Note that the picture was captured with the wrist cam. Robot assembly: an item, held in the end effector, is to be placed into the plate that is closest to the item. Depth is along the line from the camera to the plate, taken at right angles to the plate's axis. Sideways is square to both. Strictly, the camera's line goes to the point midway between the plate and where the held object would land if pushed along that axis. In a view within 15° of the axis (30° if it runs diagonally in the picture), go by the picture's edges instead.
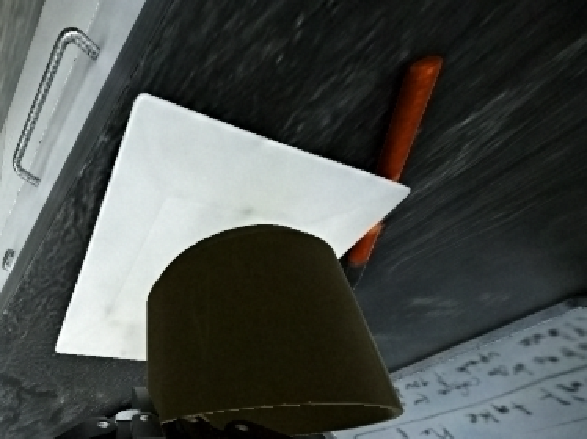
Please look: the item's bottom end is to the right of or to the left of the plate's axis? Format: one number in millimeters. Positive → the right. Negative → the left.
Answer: 16.5

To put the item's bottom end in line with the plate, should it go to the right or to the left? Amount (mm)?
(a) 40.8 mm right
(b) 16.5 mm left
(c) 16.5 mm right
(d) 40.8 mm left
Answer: b

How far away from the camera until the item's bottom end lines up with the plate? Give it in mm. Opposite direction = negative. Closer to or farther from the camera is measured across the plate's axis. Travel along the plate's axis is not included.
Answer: 25.8

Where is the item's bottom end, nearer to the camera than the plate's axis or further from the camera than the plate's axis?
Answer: Nearer

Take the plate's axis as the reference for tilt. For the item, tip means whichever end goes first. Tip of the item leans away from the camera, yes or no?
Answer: No

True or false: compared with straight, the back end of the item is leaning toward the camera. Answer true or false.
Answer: false

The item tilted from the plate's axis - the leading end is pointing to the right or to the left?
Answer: Right

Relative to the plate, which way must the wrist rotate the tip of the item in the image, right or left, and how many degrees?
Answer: Left, 13 degrees
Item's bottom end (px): (226, 275)
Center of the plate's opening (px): (200, 284)
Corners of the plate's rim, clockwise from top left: (154, 98), (401, 197), (218, 361), (63, 344)
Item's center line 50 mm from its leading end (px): (240, 350)
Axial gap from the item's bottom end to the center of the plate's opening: 28.1 mm
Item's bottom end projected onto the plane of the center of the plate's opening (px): (211, 247)
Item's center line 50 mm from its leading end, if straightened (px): (261, 338)
